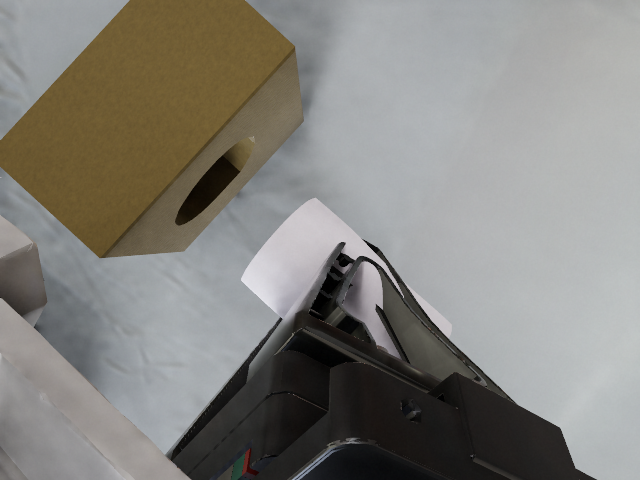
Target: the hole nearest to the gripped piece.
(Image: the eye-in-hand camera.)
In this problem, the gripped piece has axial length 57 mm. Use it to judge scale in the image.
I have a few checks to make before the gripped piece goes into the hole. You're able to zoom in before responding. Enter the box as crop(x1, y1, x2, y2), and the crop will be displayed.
crop(160, 60, 480, 380)
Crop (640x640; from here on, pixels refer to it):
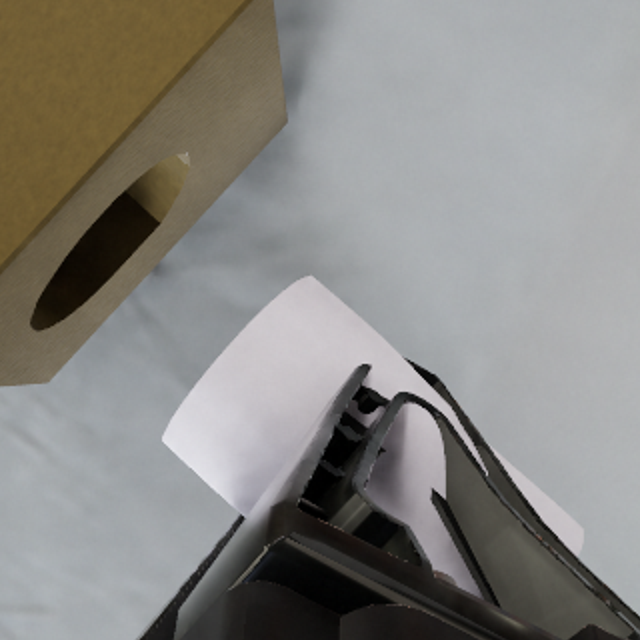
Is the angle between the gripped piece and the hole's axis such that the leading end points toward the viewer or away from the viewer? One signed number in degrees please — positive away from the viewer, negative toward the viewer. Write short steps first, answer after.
If it were straight, the gripped piece would be seen about 87° from end-on
It's seen about 82° from end-on
Its back end leans 87 - 82 = 5° toward the viewer, so its leading end points away from the viewer
Final answer: 5
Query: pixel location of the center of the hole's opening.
(111, 244)
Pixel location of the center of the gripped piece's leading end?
(238, 360)
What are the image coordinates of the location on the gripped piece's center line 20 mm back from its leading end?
(331, 445)
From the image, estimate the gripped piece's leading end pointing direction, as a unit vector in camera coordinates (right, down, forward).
[-0.74, -0.67, 0.08]
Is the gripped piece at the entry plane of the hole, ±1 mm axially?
No
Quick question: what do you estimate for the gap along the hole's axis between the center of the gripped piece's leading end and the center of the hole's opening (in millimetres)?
27.8
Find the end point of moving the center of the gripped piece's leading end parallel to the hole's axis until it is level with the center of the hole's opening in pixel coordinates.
(108, 240)
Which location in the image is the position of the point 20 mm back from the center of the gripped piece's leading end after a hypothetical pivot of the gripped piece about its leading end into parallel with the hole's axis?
(331, 445)
